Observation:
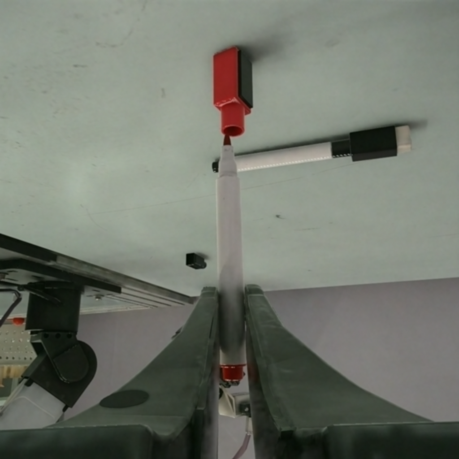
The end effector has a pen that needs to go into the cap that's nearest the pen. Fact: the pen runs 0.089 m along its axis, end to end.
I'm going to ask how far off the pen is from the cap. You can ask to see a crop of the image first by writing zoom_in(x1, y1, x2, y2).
zoom_in(180, 120, 280, 220)
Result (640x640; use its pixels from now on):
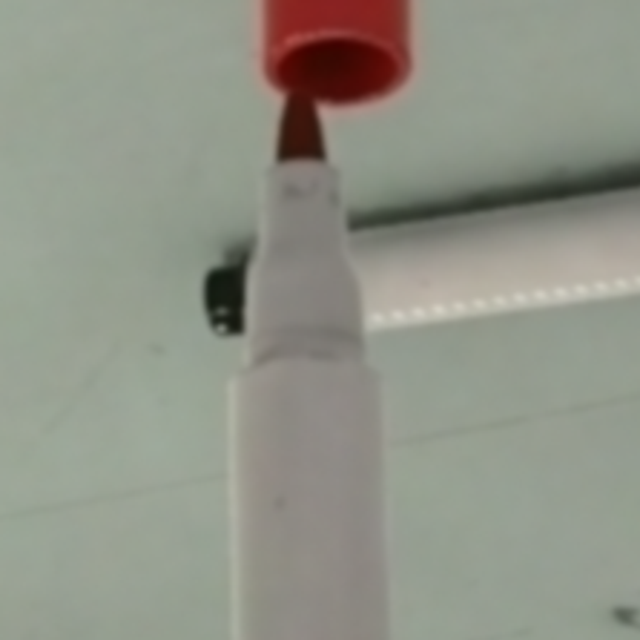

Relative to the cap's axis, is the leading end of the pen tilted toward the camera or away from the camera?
Toward

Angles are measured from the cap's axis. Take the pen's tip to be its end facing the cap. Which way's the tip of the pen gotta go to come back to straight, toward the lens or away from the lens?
Away

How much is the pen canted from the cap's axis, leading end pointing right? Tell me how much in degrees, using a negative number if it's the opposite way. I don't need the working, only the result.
-1

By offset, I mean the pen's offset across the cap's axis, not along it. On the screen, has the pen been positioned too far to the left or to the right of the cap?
It has been positioned too far to the left.

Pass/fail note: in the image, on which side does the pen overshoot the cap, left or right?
Left

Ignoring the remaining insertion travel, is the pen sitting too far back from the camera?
No.

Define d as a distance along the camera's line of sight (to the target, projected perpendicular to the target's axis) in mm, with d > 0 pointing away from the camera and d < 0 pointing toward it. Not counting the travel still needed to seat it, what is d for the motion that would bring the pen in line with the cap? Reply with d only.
2

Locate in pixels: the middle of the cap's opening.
[337, 70]

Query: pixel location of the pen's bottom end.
[299, 94]

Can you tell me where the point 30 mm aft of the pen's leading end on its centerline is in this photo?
[312, 577]

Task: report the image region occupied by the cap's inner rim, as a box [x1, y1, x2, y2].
[276, 38, 398, 101]

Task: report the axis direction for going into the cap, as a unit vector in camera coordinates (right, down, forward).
[-0.01, -0.95, 0.31]

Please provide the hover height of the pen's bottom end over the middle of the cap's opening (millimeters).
3 mm

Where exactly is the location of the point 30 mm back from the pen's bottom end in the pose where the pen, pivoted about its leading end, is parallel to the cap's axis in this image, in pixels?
[304, 563]

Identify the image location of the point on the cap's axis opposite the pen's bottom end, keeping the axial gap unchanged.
[338, 109]

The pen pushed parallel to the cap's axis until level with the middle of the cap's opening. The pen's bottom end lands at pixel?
[298, 55]
